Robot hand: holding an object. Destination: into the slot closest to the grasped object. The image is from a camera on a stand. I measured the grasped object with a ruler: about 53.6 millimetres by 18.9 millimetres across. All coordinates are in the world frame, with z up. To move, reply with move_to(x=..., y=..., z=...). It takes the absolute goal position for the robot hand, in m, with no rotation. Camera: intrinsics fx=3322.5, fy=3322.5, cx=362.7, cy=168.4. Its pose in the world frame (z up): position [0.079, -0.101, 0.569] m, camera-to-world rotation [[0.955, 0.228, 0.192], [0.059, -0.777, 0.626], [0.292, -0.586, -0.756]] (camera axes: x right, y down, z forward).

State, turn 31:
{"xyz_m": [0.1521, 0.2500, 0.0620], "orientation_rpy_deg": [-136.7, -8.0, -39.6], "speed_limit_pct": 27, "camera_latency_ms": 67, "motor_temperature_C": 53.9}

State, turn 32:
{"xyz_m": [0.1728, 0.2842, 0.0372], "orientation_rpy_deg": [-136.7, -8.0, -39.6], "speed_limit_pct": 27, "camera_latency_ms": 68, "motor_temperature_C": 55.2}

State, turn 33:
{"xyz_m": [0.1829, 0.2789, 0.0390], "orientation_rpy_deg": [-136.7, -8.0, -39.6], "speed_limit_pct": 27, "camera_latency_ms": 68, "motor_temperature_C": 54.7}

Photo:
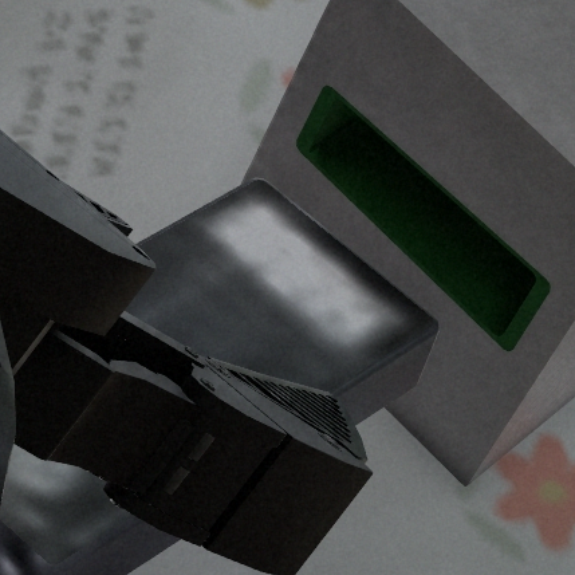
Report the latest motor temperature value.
54.7 C
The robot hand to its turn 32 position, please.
move_to(x=0.1728, y=0.2842, z=0.0372)
